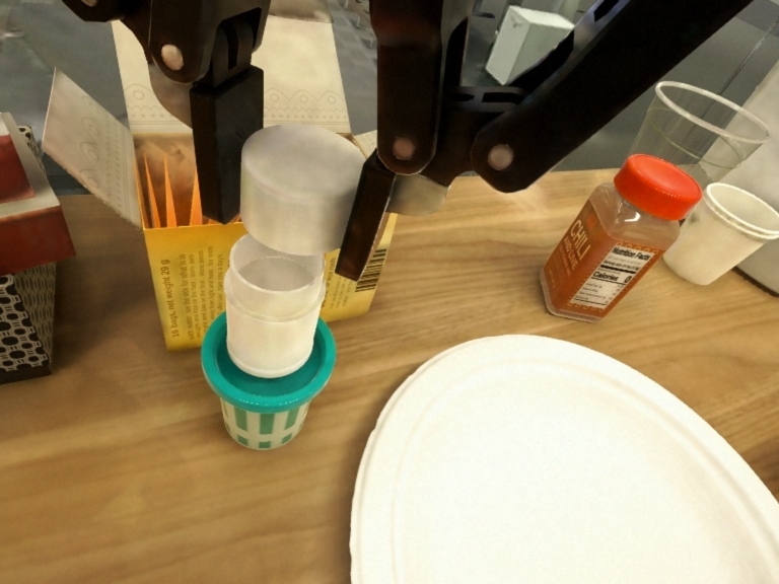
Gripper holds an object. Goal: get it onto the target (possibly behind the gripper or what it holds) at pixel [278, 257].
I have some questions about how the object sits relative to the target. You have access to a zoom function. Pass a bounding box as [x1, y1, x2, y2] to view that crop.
[180, 140, 400, 360]
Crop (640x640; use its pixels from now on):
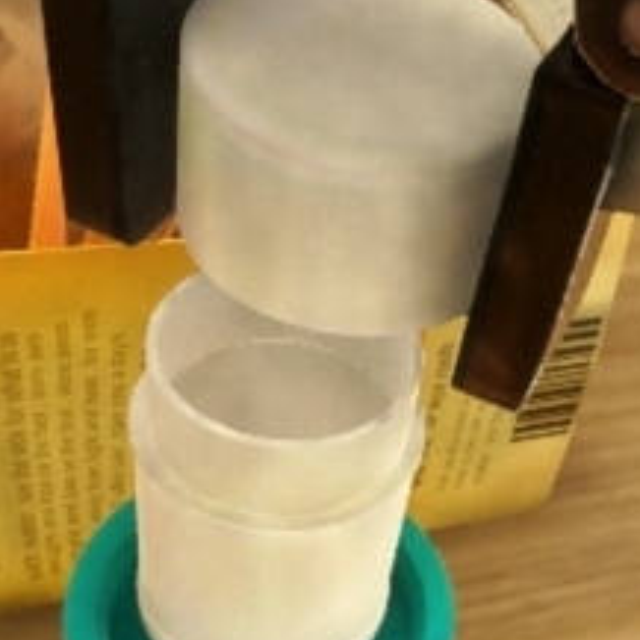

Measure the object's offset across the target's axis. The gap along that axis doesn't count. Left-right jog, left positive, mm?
5.0 mm

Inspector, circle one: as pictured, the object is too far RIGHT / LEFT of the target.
Right

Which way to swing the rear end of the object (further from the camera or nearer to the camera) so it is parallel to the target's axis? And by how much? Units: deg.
Further, 0.9°

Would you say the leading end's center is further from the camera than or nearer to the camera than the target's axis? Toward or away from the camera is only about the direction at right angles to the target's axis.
Nearer

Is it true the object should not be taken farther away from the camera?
No
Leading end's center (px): (350,219)
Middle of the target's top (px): (288,343)
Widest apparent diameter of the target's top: 279 px
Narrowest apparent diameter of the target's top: 189 px
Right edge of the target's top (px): (425,357)
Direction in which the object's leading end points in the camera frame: [-0.24, 0.65, 0.72]
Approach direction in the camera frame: [-0.23, 0.66, 0.72]

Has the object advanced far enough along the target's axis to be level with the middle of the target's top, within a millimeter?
No
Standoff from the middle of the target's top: 19.6 mm
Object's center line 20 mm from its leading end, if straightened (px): (370,42)
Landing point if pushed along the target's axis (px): (334,359)
